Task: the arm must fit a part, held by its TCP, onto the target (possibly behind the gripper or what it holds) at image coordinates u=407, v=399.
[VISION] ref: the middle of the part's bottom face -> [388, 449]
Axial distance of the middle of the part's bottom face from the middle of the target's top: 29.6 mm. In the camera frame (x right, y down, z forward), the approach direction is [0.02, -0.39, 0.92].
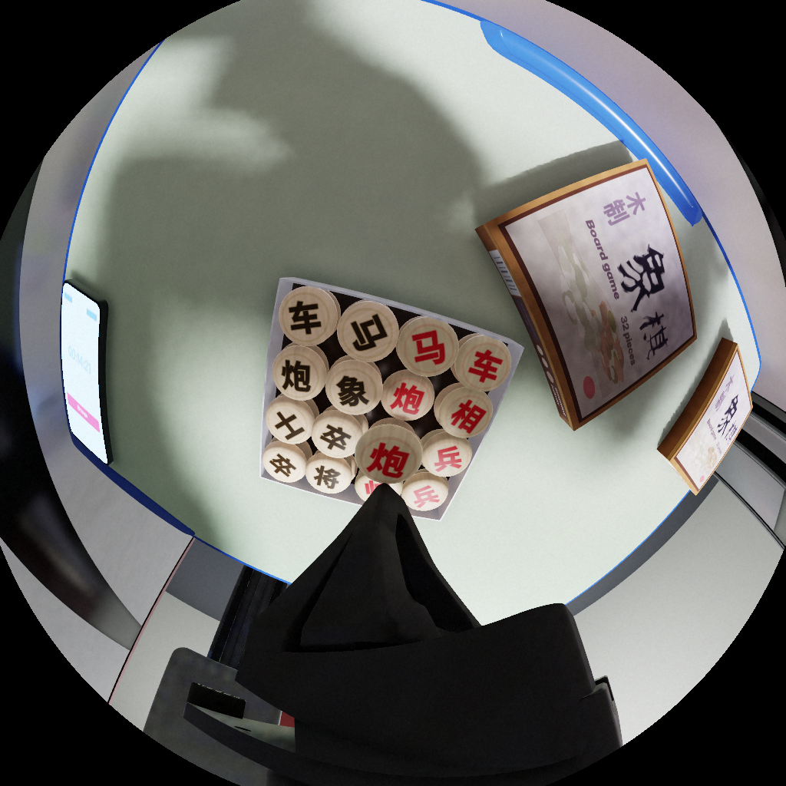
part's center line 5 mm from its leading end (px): [388, 456]
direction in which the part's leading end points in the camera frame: [0.02, -0.39, 0.92]
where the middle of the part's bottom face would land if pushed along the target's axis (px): [390, 415]
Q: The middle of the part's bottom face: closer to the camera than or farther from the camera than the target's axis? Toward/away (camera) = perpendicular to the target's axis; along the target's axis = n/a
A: farther
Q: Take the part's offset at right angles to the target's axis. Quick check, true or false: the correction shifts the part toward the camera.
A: True
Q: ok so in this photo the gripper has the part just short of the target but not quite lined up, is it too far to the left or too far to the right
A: too far to the left
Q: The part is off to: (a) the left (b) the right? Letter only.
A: a
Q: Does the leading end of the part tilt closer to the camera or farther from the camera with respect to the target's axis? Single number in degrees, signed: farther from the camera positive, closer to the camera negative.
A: 0
